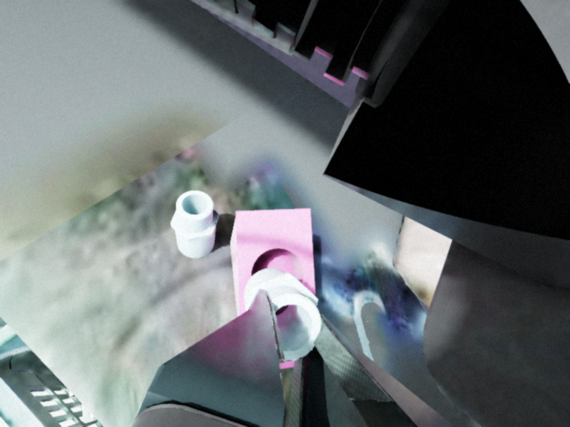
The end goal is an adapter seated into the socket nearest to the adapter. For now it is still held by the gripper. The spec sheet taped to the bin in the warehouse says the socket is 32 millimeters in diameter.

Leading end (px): (270, 294)
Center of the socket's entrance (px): (277, 274)
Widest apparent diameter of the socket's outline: 54 px
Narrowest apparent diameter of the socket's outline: 51 px
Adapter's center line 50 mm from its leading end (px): (285, 319)
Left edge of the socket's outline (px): (251, 275)
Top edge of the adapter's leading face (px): (270, 267)
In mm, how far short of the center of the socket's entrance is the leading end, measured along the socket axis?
Unclear when looking along the axis: about 0 to 14 mm. A side view would help.
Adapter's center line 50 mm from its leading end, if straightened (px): (284, 320)
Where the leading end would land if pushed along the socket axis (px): (269, 293)
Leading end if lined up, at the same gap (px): (278, 275)
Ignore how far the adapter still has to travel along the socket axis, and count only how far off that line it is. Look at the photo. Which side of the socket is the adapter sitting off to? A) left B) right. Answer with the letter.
A
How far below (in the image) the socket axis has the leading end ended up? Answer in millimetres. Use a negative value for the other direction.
11
